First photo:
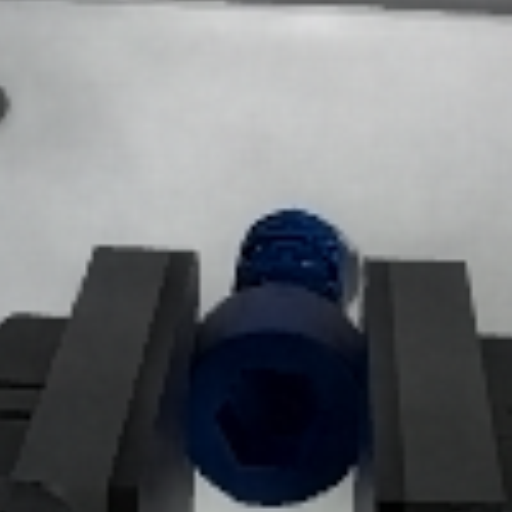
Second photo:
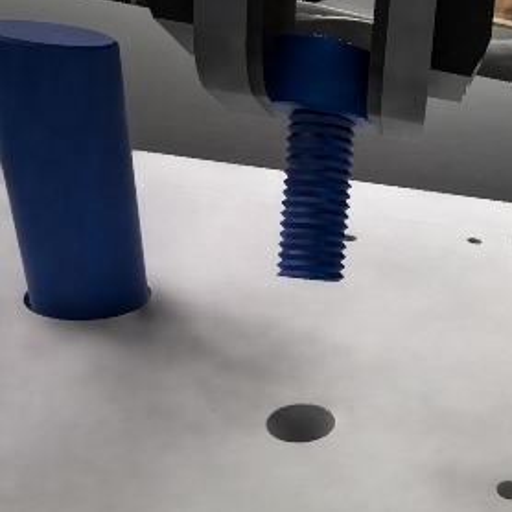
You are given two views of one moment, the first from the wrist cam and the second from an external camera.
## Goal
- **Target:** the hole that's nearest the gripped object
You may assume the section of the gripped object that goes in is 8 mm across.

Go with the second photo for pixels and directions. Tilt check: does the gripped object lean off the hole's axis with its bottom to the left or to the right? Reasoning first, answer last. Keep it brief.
Bottom at (310,278)
20 mm back along its center line: (323,118)
If it were straight, that would be at (312,119)
The difference has a component of 11.7 px to the right
At about 9.12 px/mm, that's 11.7 / 9.12 = 1.3 mm
Its top leans asin(1.3 / 20) = 4° that way, so its bottom points to the left
Answer: Left
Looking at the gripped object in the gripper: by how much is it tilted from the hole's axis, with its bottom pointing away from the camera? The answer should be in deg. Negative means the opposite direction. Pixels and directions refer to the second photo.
-24
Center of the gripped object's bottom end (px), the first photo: (291,258)
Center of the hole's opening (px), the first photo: (307,272)
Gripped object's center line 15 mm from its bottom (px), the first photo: (282,337)
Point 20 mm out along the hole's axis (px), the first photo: (304,261)
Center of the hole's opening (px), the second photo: (301,422)
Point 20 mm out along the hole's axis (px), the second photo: (302,298)
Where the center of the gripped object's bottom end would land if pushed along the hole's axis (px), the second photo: (308,422)
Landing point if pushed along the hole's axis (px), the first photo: (296,271)
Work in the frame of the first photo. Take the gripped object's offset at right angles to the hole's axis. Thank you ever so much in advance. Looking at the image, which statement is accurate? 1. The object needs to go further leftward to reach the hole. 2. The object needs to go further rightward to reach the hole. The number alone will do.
2
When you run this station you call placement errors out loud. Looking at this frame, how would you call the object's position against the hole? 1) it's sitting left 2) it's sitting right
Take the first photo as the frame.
1
